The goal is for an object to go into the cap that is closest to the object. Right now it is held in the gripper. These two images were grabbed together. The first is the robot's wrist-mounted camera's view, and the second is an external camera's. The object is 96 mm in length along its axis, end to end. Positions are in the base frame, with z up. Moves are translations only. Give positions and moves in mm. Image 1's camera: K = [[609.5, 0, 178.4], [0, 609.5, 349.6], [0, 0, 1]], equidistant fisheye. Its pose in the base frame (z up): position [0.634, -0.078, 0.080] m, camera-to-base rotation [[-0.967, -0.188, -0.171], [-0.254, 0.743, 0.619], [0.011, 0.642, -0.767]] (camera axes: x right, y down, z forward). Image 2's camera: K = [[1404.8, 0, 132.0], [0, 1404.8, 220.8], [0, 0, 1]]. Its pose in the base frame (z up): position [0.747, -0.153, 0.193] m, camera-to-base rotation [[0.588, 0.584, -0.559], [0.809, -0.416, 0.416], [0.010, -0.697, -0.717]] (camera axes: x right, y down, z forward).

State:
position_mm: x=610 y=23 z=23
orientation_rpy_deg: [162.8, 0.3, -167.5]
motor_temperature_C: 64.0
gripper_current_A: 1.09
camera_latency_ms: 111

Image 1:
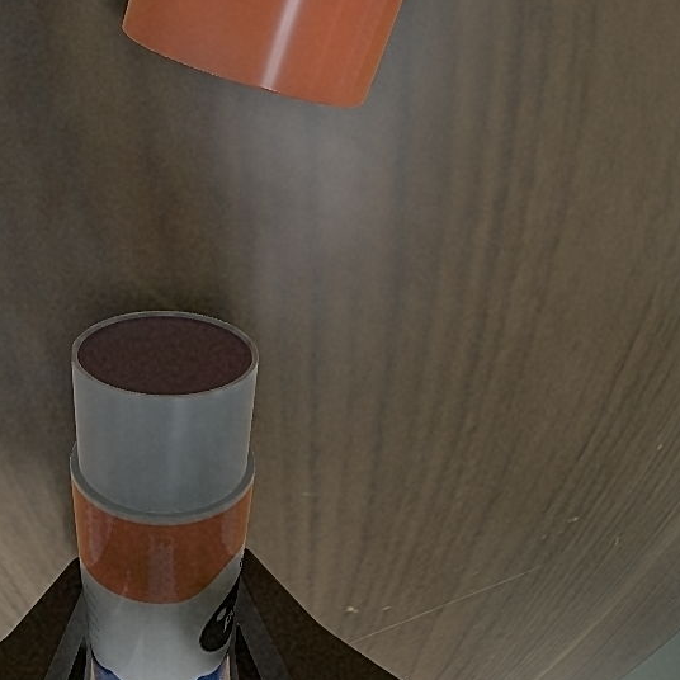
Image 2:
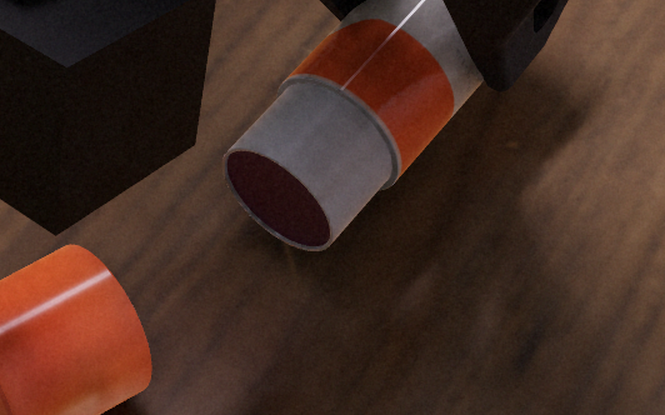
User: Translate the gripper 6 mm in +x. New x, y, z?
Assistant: x=616 y=23 z=23

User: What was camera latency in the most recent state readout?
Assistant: 111 ms
